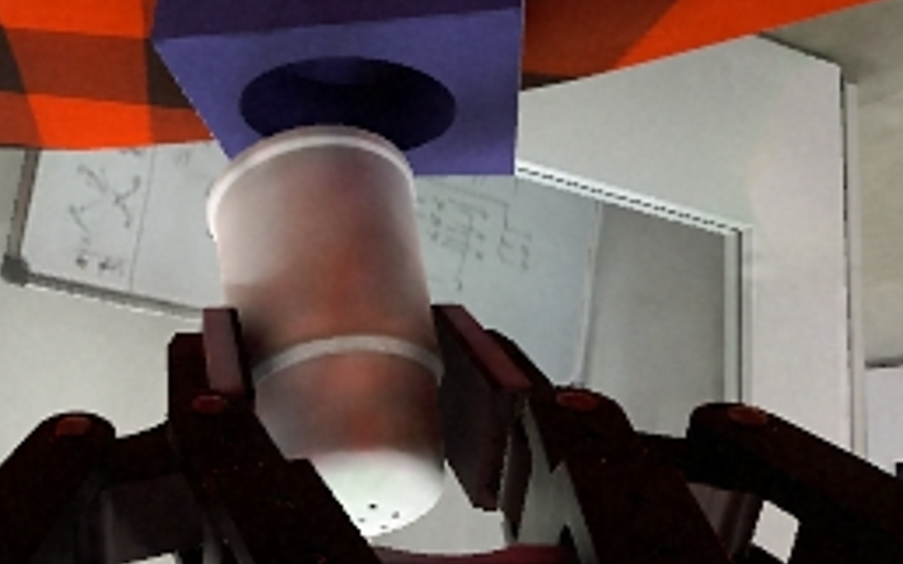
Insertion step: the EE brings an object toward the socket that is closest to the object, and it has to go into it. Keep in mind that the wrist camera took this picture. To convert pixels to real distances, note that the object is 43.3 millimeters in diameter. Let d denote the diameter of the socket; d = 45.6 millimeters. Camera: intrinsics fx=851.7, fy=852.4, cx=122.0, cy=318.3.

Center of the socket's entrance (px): (344, 112)
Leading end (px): (308, 199)
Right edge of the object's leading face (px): (411, 191)
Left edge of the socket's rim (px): (238, 106)
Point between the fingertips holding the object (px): (326, 345)
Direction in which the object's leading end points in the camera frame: [0.00, -0.82, 0.58]
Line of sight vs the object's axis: 48°
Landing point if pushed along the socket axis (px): (317, 116)
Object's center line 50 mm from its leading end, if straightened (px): (281, 429)
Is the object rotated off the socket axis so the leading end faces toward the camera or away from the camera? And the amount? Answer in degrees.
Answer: Away, 22°
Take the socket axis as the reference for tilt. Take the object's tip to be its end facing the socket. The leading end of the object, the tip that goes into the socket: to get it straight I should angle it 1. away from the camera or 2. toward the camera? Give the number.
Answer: 2
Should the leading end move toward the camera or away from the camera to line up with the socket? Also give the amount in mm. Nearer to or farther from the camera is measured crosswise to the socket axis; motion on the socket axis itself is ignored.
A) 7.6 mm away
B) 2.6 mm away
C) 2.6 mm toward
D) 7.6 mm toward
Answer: C
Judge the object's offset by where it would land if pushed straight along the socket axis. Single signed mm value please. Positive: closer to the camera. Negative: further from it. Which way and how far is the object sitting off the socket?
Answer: -2.6
